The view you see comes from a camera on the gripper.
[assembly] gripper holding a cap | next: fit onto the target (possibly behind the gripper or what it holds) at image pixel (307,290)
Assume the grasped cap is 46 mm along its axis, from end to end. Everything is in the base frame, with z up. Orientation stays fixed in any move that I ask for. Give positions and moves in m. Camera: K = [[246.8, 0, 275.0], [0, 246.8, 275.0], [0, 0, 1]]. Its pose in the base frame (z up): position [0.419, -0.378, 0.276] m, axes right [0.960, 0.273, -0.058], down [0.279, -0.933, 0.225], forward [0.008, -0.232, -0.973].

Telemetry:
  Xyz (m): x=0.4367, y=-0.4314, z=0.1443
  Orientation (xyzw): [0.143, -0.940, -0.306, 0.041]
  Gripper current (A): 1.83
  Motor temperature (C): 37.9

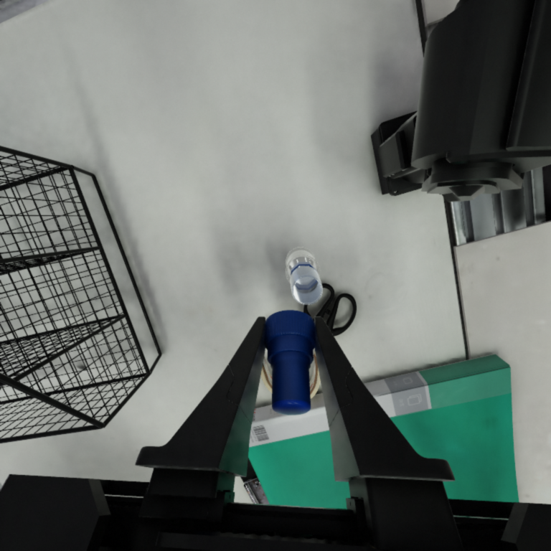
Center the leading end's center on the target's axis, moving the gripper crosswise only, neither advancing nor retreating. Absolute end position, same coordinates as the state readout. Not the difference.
x=0.4442, y=-0.4161, z=0.1443
